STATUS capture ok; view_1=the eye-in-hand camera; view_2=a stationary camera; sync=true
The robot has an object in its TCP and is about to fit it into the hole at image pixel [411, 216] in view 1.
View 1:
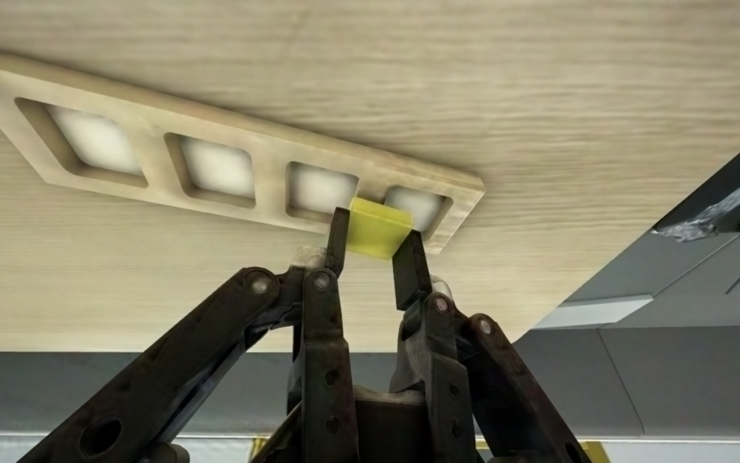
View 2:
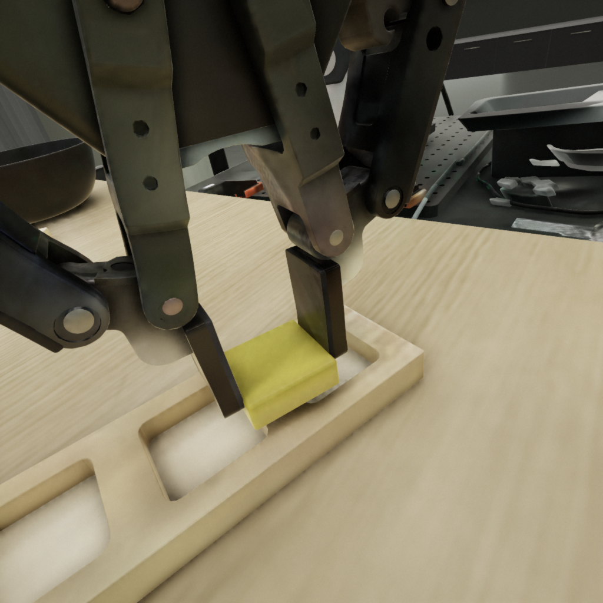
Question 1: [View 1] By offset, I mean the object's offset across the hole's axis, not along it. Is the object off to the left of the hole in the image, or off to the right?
It's off to the left.
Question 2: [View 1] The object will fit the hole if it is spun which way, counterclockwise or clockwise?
counterclockwise
